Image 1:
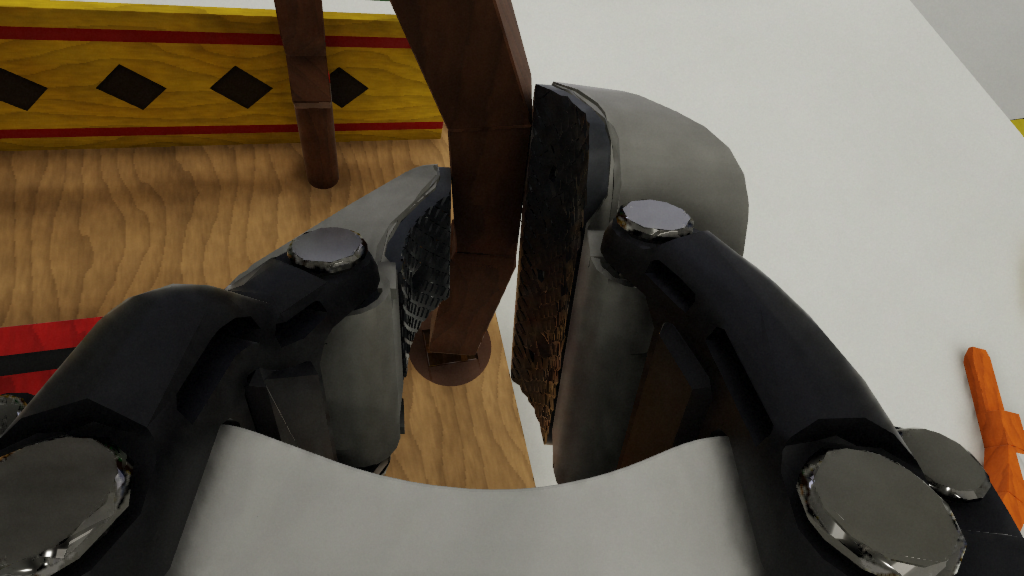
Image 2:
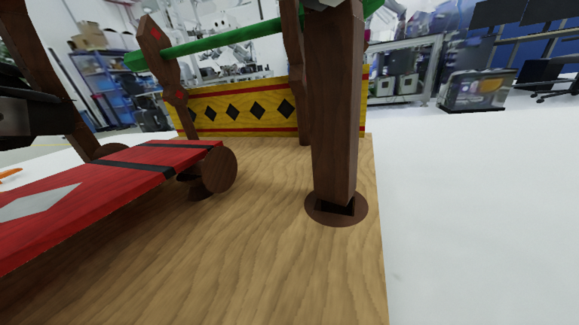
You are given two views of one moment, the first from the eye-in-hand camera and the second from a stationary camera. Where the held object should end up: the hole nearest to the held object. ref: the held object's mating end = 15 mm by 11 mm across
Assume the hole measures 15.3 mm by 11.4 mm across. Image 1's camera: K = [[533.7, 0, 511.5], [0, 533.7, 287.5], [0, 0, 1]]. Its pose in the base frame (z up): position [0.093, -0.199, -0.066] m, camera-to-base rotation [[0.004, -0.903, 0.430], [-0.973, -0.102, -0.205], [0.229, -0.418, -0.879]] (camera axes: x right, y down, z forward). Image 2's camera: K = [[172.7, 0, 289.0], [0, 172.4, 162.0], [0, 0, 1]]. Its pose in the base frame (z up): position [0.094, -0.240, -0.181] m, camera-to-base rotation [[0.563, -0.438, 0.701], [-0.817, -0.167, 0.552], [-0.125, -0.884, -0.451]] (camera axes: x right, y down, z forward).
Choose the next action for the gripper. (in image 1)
Turn the held object 14° counterclockwise, as seen from its upper end. Then guide it straight in.
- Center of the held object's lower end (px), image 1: [451, 341]
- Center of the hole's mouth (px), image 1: [450, 344]
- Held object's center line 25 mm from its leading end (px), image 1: [462, 310]
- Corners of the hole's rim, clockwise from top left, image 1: [423, 331], [469, 325], [476, 358], [429, 365]
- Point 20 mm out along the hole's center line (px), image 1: [458, 323]
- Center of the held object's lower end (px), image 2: [335, 197]
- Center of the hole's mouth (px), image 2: [334, 203]
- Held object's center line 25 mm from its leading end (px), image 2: [334, 144]
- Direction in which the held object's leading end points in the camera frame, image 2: [0.12, 0.90, 0.42]
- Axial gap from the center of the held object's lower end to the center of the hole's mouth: 3.4 mm
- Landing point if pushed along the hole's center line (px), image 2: [335, 203]
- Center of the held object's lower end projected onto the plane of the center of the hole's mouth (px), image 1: [450, 344]

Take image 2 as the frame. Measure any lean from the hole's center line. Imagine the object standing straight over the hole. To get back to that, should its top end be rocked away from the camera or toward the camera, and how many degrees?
Toward the camera, 2 degrees.

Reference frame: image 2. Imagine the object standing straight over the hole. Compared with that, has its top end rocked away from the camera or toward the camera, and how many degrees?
Away from the camera, 2 degrees.
